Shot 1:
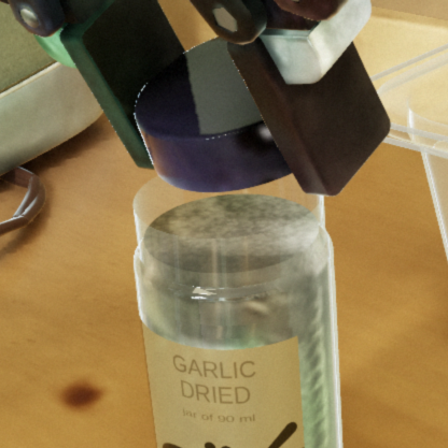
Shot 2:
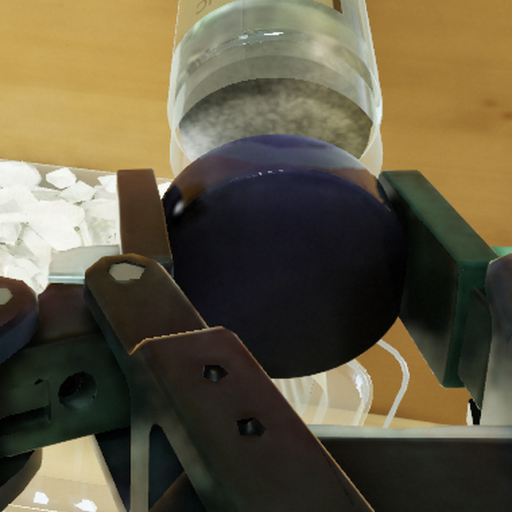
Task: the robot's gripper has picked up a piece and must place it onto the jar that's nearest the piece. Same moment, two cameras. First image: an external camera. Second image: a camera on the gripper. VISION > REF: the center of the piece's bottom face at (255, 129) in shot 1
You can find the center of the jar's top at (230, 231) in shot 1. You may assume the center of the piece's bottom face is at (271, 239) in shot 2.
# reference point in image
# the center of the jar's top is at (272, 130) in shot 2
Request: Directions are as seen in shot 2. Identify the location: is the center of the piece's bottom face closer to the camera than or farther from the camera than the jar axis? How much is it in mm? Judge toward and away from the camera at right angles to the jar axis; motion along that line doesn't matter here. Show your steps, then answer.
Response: Shot 2: leading end at (271, 239), jar at (272, 130)
Shot 1: leading end at (255, 129), jar at (230, 231)
Let g be the gap along the axis, d the offset away from shot 2's camera, and s the offset to the right in shot 2
s ≈ -0.8 mm
In shot 2 it looks 20.2 mm out along the axis: 0.66 g + 0.76 d = 20.2
In shot 1 it looks 20.5 mm out along the axis: 0.9 g + 0.35 d + 0.27 s = 20.5
Solving: g = 19.1 mm, d = 10.0 mm
Final answer: farther, 10.0 mm

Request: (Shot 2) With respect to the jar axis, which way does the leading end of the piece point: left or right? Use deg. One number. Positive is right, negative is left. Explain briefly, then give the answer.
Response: Leading end at (271, 239)
10 mm back along its center line: (278, 271)
If it were straight, that would be at (272, 281)
The difference has a component of 6.5 px right
At about 5.8 px/mm, that's 6.5 / 5.8 = 1.1 mm
Its rear end leans asin(1.1 / 10) = 6° that way, so its leading end points left
Final answer: -6

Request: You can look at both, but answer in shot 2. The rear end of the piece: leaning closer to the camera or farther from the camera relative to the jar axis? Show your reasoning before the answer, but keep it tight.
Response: If it were straight, the piece would be seen about 48° from end-on
It's seen about 35° from end-on
Its rear end leans 48 - 35 = 13° closer to the camera, so its leading end points farther from the camera
Final answer: closer
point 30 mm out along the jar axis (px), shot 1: (219, 96)
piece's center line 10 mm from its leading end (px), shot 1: (240, 88)
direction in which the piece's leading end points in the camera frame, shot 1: [0.34, 0.78, 0.52]
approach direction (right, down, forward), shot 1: [0.12, 0.88, 0.46]
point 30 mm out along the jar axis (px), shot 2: (276, 246)
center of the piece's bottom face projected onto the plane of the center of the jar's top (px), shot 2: (269, 168)
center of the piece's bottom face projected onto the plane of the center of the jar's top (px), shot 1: (261, 212)

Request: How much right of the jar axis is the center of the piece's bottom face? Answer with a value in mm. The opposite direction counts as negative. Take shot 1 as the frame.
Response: 6.7

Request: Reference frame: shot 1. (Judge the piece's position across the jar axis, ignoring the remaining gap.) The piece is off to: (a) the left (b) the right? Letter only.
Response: b

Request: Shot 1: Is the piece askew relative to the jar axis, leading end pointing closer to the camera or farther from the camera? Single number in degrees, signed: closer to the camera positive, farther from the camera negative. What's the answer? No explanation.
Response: -7

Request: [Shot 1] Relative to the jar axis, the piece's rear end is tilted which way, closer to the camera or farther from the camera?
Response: closer

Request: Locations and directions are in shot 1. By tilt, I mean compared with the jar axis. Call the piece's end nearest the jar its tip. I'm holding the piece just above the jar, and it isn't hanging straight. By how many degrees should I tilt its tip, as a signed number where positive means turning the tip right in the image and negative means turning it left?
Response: -13°
